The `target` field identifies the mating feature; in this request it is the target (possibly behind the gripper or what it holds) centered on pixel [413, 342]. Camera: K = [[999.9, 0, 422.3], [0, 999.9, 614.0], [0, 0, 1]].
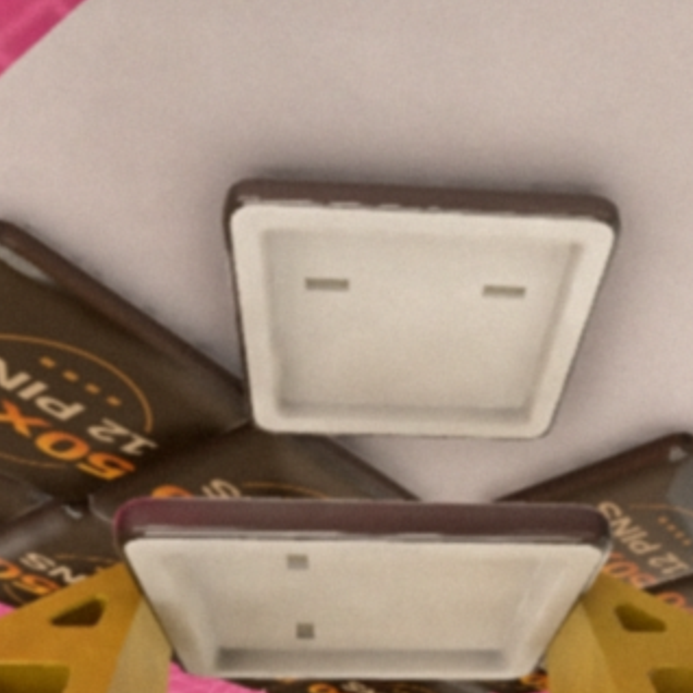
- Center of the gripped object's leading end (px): (363, 575)
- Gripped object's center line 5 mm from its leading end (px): (363, 613)
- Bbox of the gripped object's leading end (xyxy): [130, 483, 596, 636]
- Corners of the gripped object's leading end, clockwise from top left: (130, 483), (596, 492), (520, 636), (196, 634)
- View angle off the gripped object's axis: 68°
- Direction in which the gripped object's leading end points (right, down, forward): [-0.02, -0.94, 0.34]
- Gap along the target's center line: 40.0 mm
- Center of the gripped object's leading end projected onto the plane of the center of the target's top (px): (363, 314)
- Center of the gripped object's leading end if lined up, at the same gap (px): (419, 594)
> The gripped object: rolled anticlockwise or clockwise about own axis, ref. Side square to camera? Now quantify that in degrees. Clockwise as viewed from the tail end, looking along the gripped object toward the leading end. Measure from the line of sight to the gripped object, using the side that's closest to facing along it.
Clockwise, 1°
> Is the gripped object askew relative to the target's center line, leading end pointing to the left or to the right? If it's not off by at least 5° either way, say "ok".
ok
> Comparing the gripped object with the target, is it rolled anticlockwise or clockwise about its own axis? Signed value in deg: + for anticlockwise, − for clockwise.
1
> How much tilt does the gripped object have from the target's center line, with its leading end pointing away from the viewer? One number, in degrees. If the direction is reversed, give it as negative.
-4
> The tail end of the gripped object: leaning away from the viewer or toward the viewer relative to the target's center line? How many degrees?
Away, 4°
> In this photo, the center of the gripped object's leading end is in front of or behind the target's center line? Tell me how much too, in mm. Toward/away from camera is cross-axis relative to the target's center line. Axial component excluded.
In front, 6.0 mm
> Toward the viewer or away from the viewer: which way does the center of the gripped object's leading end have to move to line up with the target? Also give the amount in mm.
Away, 6.0 mm
